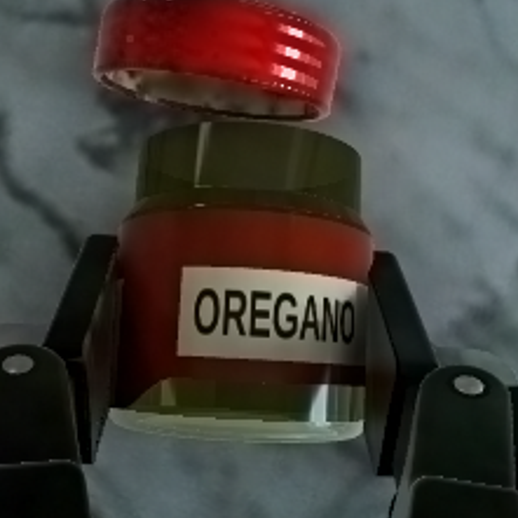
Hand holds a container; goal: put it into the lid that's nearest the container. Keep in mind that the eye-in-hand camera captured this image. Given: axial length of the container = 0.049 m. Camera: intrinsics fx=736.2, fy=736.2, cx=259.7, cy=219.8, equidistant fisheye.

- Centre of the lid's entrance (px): [210, 97]
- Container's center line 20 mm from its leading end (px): [244, 269]
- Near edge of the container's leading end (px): [258, 120]
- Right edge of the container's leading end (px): [358, 167]
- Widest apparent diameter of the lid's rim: 223 px
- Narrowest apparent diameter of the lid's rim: 37 px
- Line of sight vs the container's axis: 72.2 degrees
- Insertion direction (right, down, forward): [0.16, -0.99, 0.01]
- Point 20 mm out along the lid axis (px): [192, 205]
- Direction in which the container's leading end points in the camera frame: [0.04, -0.97, 0.23]
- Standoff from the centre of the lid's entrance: 0.010 m
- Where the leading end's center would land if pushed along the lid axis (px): [259, 105]
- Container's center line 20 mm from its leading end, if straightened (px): [233, 269]
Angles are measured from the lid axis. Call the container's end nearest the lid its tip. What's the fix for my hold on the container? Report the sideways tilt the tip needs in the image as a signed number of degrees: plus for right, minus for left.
5.5°
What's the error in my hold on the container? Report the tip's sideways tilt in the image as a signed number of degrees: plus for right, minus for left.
-5.5°
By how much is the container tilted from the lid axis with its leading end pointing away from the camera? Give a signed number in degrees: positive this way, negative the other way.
12.9
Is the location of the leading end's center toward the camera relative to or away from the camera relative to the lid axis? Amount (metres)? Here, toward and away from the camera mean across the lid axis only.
Can't tell exactly from this view: probably between 0.006 m toward and 0.006 m away. I'd look again from closer, or from another side.
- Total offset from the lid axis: 0.009 m
